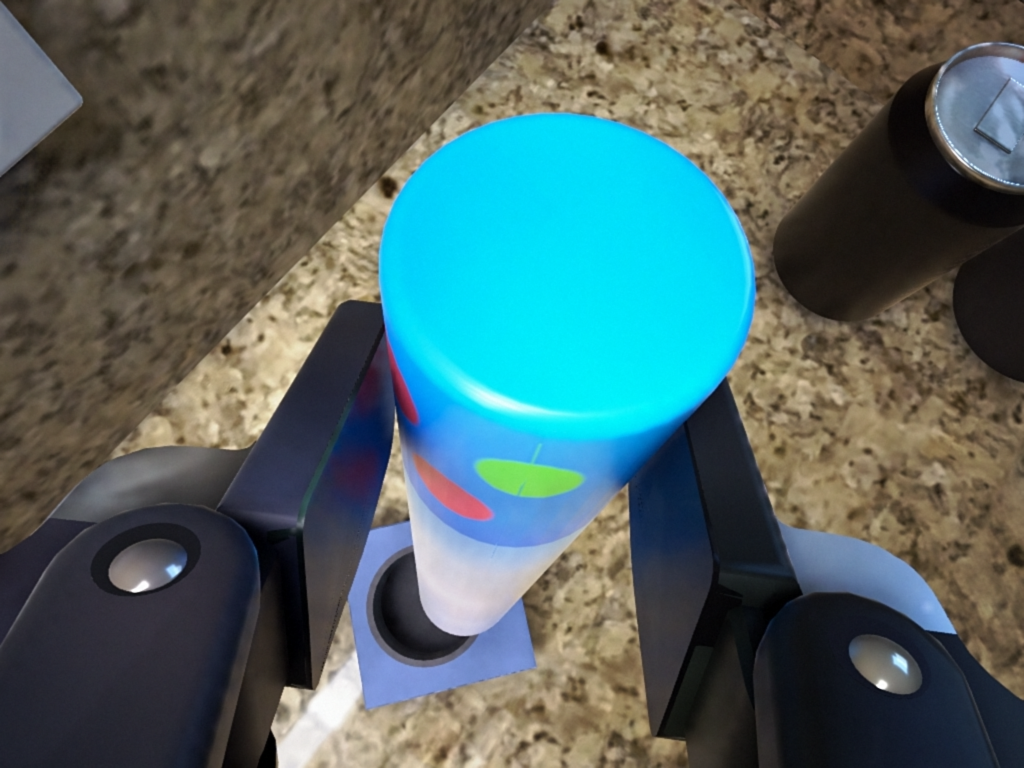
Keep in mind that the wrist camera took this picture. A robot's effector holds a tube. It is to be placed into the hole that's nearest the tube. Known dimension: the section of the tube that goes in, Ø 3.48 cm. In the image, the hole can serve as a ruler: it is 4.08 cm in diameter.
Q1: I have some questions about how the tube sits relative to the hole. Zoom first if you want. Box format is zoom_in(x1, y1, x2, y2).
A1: zoom_in(280, 470, 570, 760)
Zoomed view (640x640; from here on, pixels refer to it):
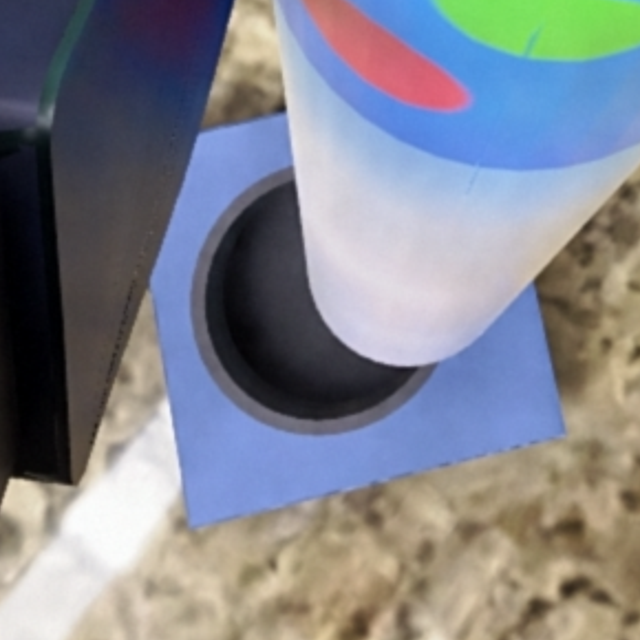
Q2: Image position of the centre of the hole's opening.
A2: (324, 295)
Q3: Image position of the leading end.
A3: (409, 259)
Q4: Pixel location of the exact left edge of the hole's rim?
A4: (204, 295)
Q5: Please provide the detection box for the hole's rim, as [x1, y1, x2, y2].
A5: [205, 175, 442, 419]
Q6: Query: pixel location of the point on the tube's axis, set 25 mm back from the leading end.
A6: (414, 238)
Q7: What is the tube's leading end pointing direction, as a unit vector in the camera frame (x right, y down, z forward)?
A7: [-0.09, 0.40, 0.91]
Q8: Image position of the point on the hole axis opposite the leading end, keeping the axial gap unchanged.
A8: (322, 297)
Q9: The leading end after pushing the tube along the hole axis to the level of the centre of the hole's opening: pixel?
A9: (410, 258)
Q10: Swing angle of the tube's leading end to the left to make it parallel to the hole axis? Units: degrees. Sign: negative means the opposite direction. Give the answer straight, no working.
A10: -2
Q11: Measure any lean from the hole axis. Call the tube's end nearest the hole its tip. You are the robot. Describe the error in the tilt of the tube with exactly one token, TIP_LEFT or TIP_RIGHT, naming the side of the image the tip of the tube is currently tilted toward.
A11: TIP_LEFT
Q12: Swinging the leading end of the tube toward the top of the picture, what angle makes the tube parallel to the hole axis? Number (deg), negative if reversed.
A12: 9
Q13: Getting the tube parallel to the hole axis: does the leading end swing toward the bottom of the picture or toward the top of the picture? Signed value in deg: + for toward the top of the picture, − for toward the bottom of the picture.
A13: 9
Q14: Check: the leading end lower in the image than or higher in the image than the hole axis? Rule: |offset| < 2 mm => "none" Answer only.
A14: higher
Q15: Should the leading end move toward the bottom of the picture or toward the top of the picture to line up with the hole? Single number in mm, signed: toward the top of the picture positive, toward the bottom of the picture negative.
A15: -6
